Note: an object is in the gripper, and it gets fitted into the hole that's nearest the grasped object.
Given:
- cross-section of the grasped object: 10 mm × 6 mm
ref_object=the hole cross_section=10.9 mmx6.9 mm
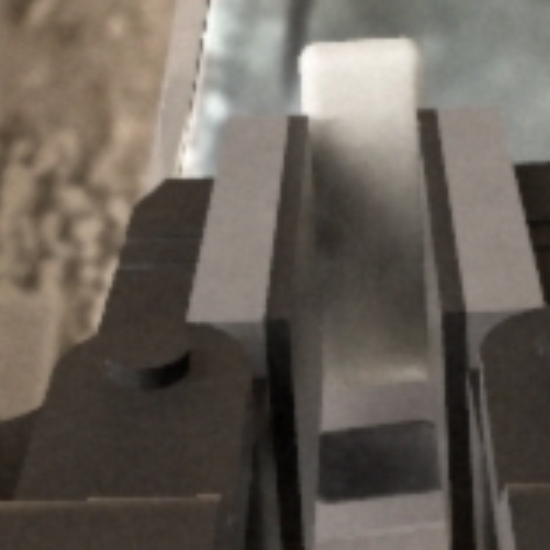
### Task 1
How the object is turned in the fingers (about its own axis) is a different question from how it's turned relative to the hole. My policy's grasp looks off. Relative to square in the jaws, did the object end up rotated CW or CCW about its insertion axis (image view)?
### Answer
CCW
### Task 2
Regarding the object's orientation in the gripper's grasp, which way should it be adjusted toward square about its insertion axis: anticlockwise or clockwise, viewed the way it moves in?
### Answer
Clockwise
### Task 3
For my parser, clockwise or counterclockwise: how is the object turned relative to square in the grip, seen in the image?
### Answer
counterclockwise
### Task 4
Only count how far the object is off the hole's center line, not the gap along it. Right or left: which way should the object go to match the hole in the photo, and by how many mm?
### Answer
Left, 0.6 mm
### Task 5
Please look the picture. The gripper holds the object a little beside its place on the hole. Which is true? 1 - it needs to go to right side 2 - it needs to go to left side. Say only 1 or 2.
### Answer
2
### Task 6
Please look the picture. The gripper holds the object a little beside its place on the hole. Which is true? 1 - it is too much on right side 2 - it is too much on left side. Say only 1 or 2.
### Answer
1
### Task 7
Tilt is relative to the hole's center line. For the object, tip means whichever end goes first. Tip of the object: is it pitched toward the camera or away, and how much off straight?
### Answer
Toward, 27°
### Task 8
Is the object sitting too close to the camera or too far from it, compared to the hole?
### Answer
Too far
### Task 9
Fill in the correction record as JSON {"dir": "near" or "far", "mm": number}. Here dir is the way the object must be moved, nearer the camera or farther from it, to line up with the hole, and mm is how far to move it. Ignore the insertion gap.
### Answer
{"dir": "near", "mm": 2.4}
